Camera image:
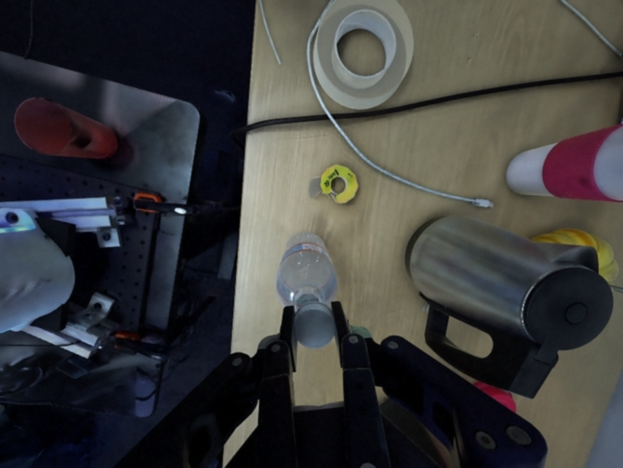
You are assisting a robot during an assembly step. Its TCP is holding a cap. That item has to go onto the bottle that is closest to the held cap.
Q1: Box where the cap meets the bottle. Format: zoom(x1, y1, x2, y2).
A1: zoom(260, 250, 360, 350)
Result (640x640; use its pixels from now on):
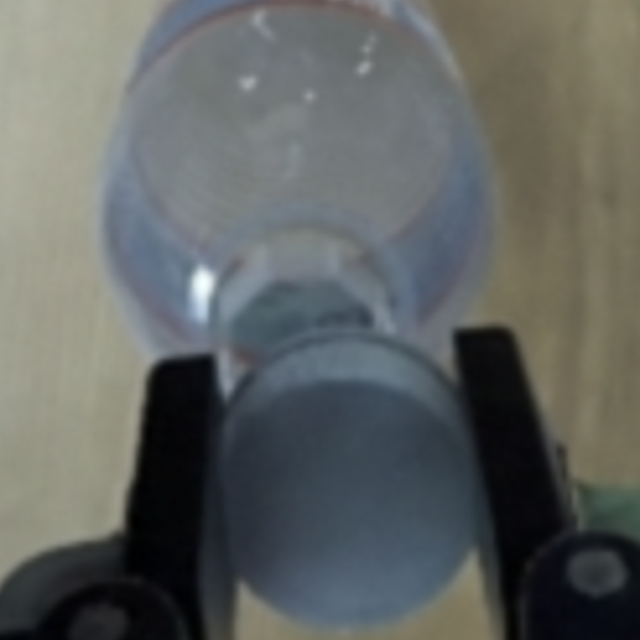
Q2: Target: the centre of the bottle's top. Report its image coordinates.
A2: (303, 349)
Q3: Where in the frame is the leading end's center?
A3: (345, 452)
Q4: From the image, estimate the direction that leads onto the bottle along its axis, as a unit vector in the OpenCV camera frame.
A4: [-0.04, -0.17, 0.99]
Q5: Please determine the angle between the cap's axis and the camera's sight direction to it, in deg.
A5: 25
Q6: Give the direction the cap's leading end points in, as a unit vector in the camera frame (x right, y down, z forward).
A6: [-0.01, -0.07, 1.00]
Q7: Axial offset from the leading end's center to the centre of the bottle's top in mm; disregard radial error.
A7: 26.0 mm
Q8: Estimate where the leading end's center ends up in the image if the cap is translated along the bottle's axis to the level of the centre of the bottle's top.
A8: (335, 343)
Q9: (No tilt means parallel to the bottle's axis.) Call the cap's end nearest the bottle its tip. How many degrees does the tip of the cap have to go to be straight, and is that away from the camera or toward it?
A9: 6°, toward the camera
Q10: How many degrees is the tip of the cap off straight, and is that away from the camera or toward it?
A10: 6°, away from the camera
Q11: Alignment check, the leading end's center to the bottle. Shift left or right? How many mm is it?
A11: 4.1 mm left
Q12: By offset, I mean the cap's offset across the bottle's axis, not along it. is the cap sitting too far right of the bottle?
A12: yes
